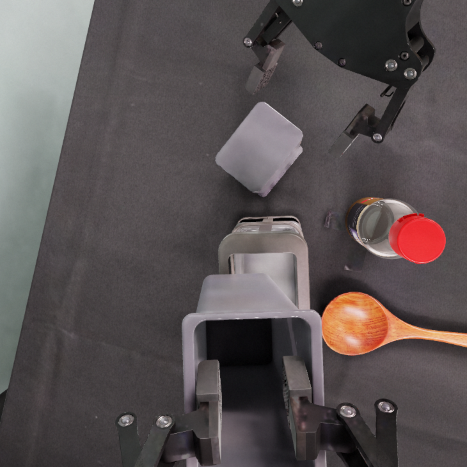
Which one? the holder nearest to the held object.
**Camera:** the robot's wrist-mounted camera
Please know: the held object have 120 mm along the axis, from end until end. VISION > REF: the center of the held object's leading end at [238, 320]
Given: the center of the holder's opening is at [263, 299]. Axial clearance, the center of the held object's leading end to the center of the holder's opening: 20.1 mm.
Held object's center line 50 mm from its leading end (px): [243, 343]
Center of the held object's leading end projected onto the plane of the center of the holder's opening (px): [241, 311]
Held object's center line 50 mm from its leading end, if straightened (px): [229, 348]

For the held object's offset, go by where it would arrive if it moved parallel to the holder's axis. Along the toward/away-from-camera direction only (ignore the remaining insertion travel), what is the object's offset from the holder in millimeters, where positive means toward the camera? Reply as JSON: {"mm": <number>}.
{"mm": -12}

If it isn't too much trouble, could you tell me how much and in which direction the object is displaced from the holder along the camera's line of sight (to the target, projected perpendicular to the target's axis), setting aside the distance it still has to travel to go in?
12 mm away from the camera

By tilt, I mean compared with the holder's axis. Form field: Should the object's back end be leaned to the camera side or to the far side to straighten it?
The back end should be leaned 5° to the far side.

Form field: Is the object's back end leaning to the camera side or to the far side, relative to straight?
The back end leans 5° to the camera side.

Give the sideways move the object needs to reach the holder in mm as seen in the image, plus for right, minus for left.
+13 mm

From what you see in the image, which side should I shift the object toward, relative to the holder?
The right

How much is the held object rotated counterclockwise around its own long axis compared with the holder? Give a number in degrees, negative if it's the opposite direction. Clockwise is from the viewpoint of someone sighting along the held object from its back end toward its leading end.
0

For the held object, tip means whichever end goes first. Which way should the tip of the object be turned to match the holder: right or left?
Right

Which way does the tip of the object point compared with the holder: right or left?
Left
